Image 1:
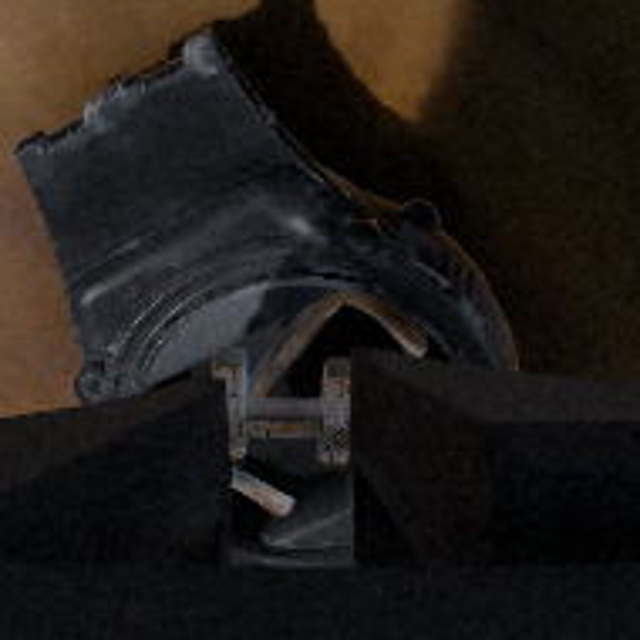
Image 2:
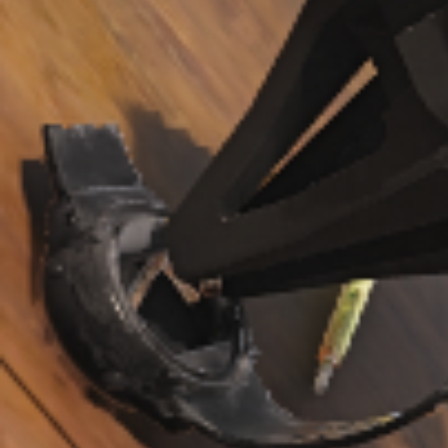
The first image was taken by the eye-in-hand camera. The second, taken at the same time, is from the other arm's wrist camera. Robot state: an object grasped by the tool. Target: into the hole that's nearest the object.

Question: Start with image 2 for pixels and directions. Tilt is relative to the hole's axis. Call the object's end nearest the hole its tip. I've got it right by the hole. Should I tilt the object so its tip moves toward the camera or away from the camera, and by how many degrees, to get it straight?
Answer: Tip toward the camera, 4.2°

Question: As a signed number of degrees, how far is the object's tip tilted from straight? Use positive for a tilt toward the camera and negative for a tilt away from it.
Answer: -4.2°

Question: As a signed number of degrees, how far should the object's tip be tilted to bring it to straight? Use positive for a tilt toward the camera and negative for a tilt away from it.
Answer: +4.2°

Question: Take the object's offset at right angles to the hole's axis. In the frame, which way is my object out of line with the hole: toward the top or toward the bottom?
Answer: top

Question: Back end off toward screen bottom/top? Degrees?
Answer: Toward screen bottom, 5.5°

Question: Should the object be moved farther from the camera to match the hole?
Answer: No

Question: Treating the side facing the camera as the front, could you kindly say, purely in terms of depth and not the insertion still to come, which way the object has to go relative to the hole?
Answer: Toward the front

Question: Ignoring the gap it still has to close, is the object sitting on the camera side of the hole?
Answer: No
